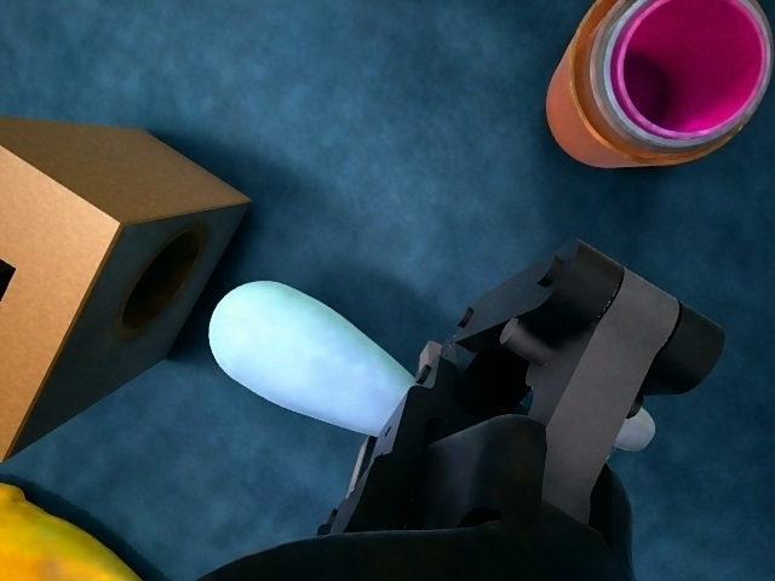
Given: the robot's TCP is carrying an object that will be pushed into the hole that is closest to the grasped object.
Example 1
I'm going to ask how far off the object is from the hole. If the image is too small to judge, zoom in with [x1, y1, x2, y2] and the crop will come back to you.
[0, 100, 430, 530]
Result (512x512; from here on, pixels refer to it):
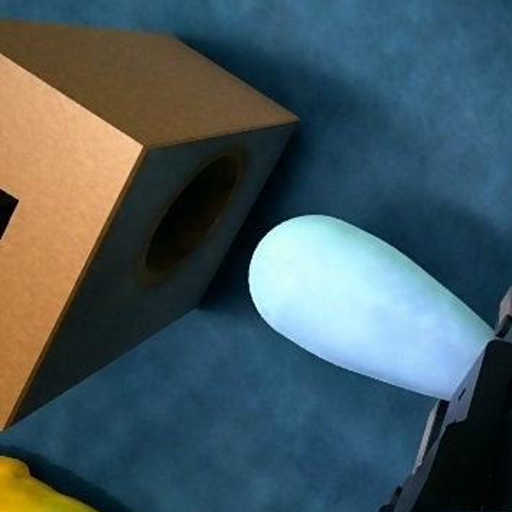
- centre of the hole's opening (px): [194, 214]
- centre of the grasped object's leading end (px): [258, 246]
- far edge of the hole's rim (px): [211, 225]
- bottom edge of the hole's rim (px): [151, 273]
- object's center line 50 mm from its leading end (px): [439, 346]
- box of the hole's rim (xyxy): [145, 155, 238, 273]
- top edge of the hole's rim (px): [235, 157]
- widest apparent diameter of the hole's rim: 143 px
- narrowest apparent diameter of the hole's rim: 44 px
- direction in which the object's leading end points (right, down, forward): [-0.86, -0.49, -0.12]
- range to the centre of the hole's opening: 19.1 cm
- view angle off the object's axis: 84°
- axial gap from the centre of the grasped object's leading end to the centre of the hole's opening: 18.2 mm
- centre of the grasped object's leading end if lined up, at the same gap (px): [257, 255]
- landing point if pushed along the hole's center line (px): [194, 205]
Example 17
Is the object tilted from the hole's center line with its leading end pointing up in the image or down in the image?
down
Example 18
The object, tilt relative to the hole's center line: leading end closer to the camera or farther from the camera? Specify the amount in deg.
closer, 6°
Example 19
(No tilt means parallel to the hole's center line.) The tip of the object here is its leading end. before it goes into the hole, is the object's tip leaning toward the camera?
yes
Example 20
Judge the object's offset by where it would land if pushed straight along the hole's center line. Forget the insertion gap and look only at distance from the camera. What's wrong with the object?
Too close to the camera.
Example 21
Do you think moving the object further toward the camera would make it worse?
Yes
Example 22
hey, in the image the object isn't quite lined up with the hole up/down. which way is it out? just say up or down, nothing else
up
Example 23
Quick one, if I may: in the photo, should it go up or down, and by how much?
Down, 1.8 mm
